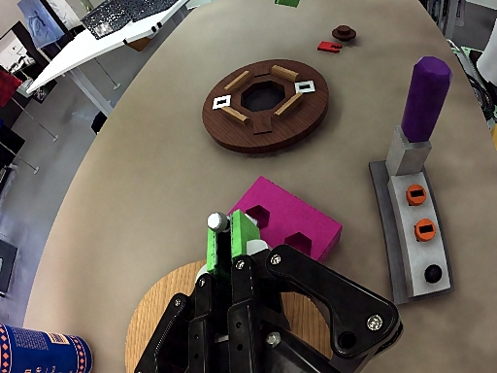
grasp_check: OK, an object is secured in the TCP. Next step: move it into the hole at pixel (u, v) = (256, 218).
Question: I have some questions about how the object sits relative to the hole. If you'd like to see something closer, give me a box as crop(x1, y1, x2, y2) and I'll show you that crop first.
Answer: crop(190, 180, 310, 300)
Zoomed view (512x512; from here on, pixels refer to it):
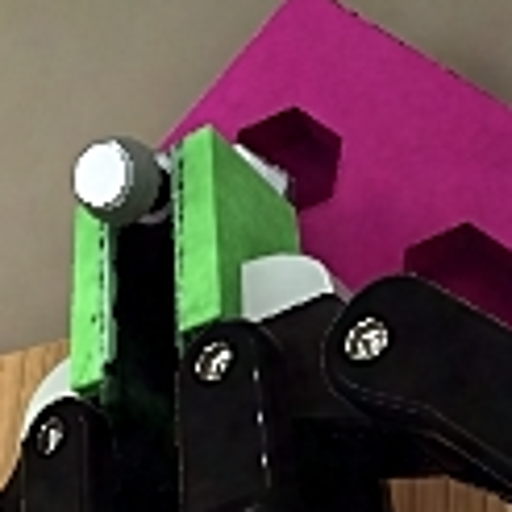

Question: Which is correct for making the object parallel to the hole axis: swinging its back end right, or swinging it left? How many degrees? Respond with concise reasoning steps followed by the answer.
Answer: Bottom at (244, 213)
30 mm back along its center line: (142, 187)
If it were straight, that would be at (182, 143)
The difference has a component of 41.8 px left
At about 6.86 px/mm, that's 41.8 / 6.86 = 6.1 mm
Its back end leans asin(6.1 / 30) = 12° that way, so its bottom points right
Answer: 12 degrees right

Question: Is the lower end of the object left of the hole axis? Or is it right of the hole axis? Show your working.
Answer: Bottom at (244, 213), hole at (284, 163)
Gap along the axis ≈ 16.4 mm
Pushed straight in, it lands at (270, 243)
Its miss has a component of 14.1 px left
Scale that way ≈ 5.49 px/mm
Offset = 14.1 / 5.49 = 2.6 mm
Answer: left

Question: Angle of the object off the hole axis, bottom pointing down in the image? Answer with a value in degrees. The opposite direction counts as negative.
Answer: -11

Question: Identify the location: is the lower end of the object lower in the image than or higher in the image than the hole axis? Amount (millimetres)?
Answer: 15.0 mm lower
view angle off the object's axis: 29 degrees
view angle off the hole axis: 26 degrees
